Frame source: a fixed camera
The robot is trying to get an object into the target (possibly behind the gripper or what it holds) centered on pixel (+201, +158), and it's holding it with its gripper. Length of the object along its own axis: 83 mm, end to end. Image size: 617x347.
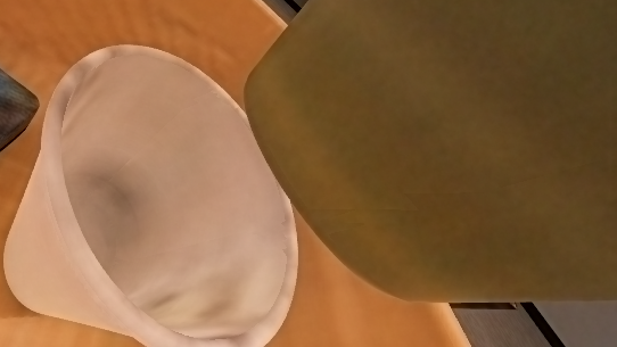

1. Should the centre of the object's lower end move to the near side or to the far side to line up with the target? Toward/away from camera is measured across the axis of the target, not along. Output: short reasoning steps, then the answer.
Leading end at (321, 164), target at (201, 158)
Gap along the axis ≈ 27.3 mm
Pushed straight in, it lands at (235, 204)
Its miss has a component of 7.8 px to the far side
Scale that way ≈ 2.06 px/mm
Offset = 7.8 / 2.06 = 3.8 mm
So: Near side
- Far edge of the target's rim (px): (258, 135)
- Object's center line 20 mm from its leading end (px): (412, 114)
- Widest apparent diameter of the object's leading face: 269 px
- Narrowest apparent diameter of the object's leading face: 81 px
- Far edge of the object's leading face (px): (340, 143)
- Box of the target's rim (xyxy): [62, 50, 293, 341]
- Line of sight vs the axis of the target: 53°
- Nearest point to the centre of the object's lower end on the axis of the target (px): (277, 108)
